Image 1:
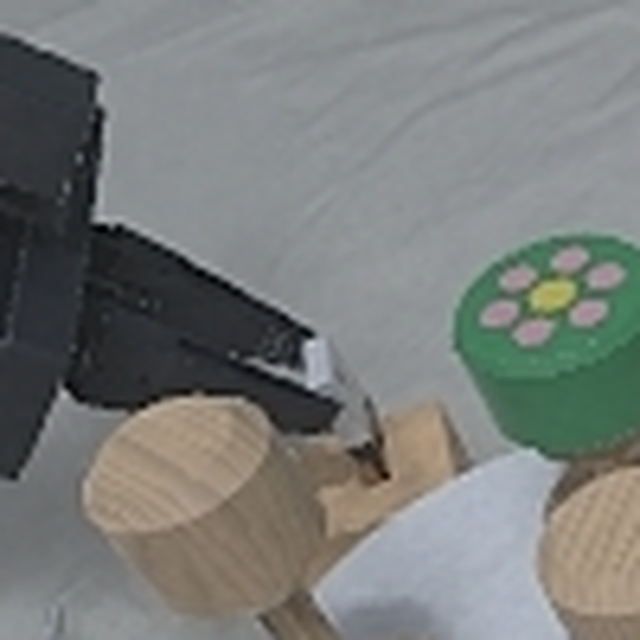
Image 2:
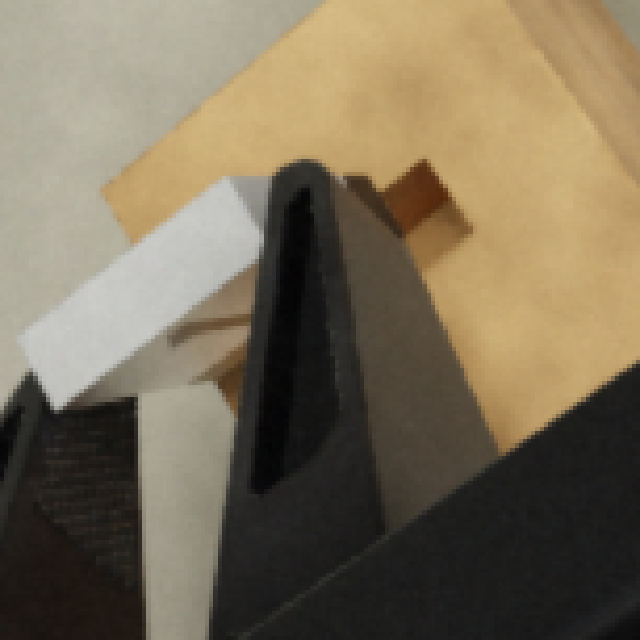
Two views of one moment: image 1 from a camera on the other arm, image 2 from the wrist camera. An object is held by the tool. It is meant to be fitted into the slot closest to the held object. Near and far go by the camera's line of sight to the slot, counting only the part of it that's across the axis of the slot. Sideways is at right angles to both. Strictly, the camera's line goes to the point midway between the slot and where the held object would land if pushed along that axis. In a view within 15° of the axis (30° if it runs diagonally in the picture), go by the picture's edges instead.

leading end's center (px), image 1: [369, 439]
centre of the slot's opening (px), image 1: [372, 459]
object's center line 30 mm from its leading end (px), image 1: [324, 372]
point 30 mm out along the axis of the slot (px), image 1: [332, 392]
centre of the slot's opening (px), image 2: [352, 272]
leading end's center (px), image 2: [297, 275]
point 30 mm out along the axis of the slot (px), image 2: [222, 274]
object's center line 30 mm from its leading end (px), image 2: [164, 291]
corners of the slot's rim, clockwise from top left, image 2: [233, 312], [424, 156], [474, 231], [279, 387]
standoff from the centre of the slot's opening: 5.9 mm
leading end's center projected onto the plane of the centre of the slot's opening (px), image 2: [321, 275]
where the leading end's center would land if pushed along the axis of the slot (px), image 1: [376, 451]

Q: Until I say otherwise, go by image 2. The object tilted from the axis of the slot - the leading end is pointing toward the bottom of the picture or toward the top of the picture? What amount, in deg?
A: up, 2.4°

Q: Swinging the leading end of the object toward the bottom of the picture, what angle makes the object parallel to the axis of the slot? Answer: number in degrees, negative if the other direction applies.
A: 2.4

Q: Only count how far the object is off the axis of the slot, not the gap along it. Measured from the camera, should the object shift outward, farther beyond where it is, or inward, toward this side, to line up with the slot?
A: Inward

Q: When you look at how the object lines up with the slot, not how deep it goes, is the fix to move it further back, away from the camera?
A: No

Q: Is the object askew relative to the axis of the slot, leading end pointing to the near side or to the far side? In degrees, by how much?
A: far side, 1.3°

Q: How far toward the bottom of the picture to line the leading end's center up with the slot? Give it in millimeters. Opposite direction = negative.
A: -0.2
